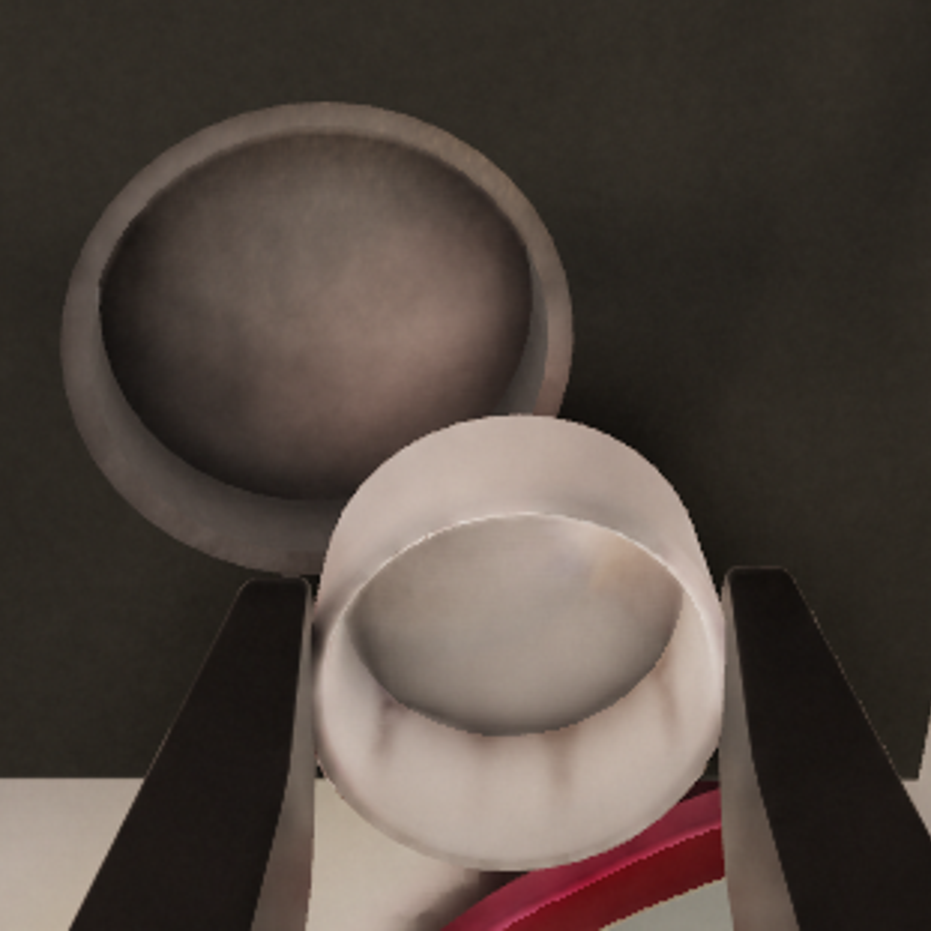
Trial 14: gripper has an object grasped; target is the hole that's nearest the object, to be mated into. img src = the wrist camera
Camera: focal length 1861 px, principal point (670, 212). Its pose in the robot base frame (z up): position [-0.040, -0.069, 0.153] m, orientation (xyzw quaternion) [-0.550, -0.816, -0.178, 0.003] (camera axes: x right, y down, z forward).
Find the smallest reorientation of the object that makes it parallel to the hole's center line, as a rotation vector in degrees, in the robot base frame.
[-4, -4, 0]

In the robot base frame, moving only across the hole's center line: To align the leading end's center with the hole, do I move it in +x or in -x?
-x

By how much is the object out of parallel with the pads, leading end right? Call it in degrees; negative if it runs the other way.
-1

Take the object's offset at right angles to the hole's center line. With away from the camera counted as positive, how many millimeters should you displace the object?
-17.3 mm

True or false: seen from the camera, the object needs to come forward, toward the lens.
True

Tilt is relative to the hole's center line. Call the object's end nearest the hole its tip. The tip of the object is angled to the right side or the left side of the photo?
It is angled to the right side.

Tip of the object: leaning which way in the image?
Right

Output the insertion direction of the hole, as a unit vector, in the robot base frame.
[0.00, 0.00, -1.00]

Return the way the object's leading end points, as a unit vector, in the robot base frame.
[-0.07, 0.07, -0.99]

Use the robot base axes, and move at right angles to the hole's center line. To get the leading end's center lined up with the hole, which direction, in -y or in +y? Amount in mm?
17.8 mm -y

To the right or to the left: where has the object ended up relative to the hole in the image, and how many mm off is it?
To the right, 10.4 mm

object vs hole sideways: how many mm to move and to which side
10.4 mm, left

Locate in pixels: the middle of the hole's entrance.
(324, 347)

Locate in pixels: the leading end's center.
(513, 579)

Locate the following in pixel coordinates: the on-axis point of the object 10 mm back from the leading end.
(518, 655)

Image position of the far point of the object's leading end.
(540, 736)

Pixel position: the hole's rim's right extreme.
(546, 305)

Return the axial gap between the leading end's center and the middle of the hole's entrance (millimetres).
8.2

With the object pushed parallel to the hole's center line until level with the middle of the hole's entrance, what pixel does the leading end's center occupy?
(500, 529)

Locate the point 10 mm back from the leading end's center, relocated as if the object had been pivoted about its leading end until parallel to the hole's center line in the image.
(532, 649)
